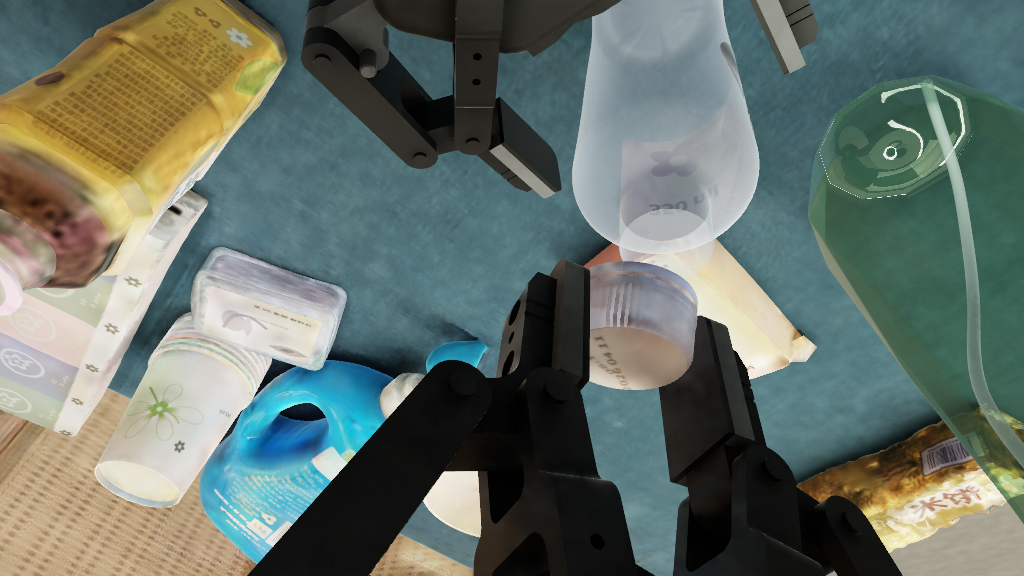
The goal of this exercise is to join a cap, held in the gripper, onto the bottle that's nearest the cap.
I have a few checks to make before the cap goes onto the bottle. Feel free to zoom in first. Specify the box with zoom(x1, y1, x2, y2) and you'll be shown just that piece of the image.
zoom(480, 120, 780, 420)
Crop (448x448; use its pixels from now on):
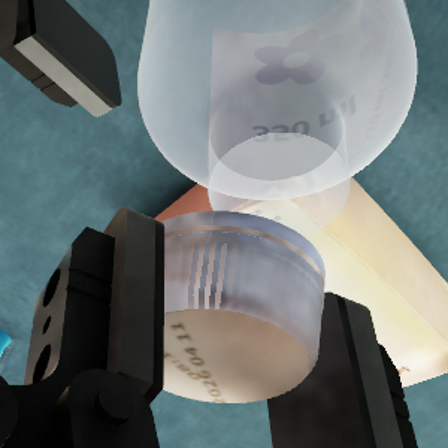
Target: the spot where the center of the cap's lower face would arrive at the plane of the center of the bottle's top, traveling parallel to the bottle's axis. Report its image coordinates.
(223, 201)
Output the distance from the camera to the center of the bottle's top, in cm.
18.3 cm
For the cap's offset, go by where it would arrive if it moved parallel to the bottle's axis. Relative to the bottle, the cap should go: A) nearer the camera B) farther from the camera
A
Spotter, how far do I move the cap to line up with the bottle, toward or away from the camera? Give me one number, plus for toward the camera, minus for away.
+2 mm
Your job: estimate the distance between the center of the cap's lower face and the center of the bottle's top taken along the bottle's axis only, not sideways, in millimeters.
19 mm
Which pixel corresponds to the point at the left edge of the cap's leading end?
(129, 268)
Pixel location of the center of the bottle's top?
(278, 189)
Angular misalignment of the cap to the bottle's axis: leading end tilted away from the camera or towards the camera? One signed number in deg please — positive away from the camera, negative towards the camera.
-12
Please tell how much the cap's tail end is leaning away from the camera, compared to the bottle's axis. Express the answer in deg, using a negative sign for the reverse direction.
12
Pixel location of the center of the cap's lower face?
(225, 270)
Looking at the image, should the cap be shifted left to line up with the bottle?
No
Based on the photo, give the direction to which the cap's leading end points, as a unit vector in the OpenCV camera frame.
[0.17, -0.80, 0.57]
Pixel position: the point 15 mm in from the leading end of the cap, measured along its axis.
(218, 346)
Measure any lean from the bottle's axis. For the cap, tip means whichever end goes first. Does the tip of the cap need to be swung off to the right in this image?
No.
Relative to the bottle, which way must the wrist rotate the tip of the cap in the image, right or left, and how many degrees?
Left, 6 degrees
